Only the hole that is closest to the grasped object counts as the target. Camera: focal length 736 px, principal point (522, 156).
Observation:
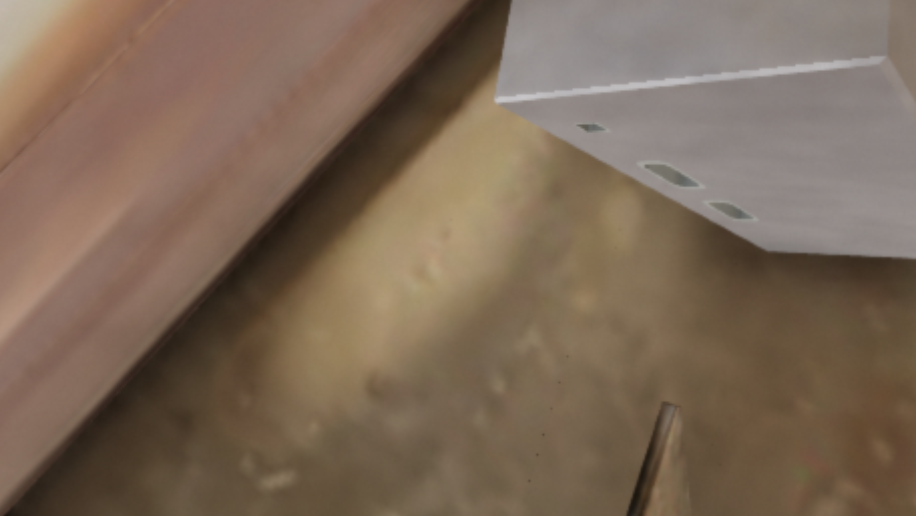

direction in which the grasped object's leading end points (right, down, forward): [0.16, -0.97, 0.18]
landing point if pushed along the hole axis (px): (695, 172)
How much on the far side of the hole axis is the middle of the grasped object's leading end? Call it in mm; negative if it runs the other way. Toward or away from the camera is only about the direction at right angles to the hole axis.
-3
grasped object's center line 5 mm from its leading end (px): (666, 445)
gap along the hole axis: 30 mm
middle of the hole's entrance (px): (672, 175)
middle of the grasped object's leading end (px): (671, 403)
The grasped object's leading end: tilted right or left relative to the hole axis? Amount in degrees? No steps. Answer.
right, 1°
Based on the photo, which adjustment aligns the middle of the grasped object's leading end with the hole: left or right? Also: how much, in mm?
left, 3 mm
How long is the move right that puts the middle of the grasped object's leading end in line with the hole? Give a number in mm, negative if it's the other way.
-3
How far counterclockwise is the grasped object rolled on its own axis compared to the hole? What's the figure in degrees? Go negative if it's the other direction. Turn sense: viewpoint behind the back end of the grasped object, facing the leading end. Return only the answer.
11
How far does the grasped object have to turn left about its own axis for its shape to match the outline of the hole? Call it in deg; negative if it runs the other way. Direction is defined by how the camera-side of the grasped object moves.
-11
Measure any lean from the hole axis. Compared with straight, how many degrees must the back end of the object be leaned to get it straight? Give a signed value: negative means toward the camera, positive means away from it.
-4°
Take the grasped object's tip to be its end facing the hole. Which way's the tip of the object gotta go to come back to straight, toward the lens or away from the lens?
Away
